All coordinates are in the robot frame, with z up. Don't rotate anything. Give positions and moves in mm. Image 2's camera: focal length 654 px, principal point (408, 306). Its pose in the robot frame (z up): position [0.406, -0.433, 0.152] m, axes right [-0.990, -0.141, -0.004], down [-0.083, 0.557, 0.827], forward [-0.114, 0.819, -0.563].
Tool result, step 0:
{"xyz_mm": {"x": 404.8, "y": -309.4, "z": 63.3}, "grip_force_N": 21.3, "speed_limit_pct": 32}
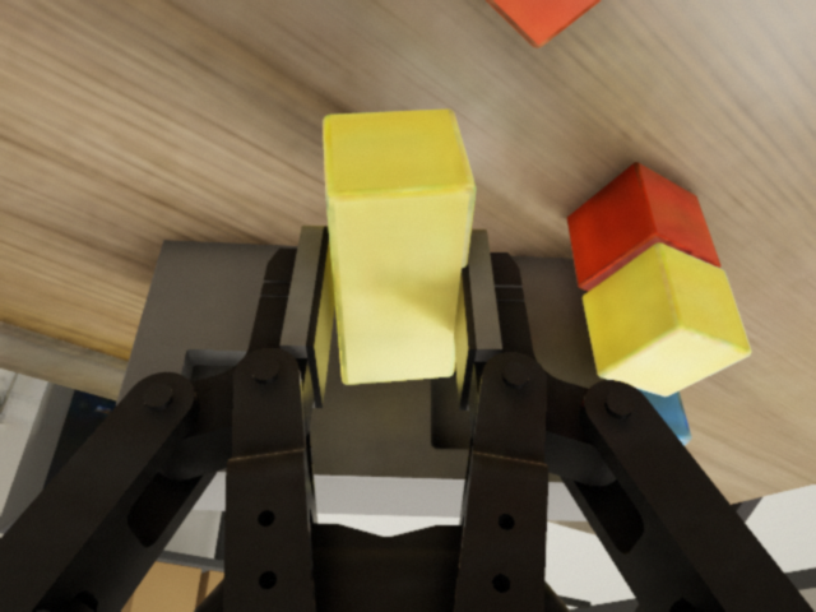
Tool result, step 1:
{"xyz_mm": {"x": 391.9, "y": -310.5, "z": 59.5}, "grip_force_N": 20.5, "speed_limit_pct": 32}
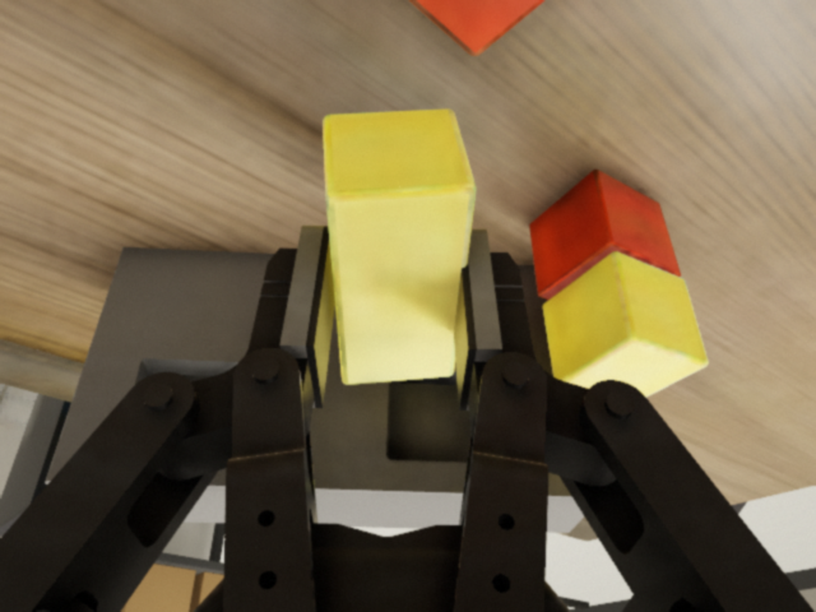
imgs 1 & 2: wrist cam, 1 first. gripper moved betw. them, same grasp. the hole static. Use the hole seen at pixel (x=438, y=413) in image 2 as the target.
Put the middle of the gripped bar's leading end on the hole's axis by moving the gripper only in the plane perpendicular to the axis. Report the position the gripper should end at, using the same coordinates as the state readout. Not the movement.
{"x": 377.3, "y": -311.7, "z": 68.2}

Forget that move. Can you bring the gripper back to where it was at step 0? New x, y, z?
{"x": 404.8, "y": -309.4, "z": 63.3}

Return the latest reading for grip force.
20.5 N
